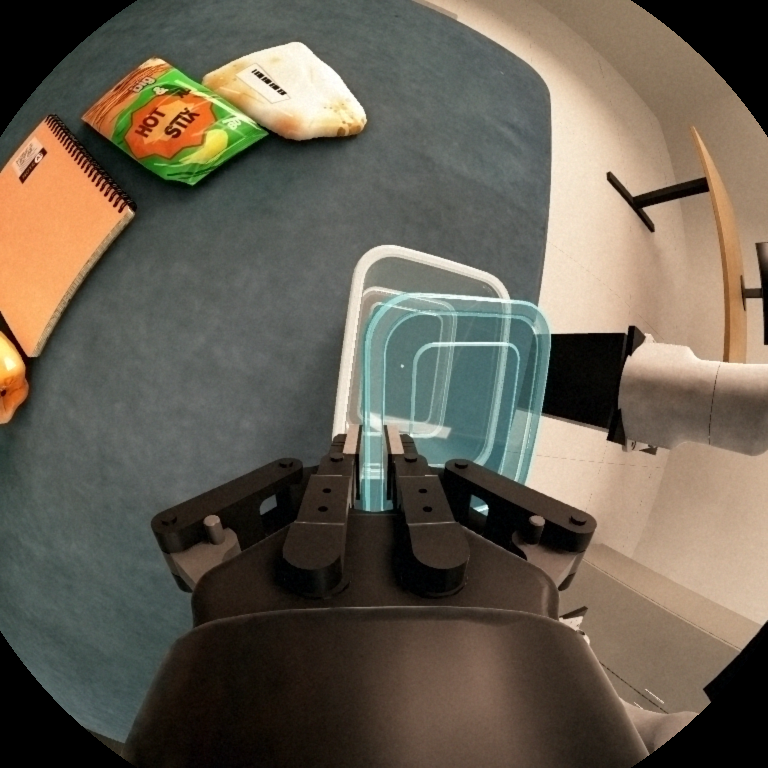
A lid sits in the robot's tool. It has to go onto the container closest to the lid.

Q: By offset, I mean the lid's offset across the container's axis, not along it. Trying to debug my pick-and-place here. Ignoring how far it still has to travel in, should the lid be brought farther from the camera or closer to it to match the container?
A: Closer

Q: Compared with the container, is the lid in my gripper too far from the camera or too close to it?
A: It's too far from the camera.

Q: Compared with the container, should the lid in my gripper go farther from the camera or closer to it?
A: It should go closer to the camera.

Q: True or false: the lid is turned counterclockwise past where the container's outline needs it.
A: True

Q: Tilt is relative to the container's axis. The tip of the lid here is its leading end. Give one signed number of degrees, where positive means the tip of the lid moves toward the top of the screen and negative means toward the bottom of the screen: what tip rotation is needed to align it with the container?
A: -9

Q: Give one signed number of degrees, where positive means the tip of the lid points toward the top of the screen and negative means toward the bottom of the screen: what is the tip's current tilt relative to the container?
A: 9

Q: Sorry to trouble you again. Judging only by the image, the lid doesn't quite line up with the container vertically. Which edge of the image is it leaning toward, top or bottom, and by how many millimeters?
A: Bottom, 27.5 mm

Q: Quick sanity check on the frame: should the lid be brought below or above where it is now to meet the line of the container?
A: Above

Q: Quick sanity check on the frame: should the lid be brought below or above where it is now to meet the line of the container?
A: Above
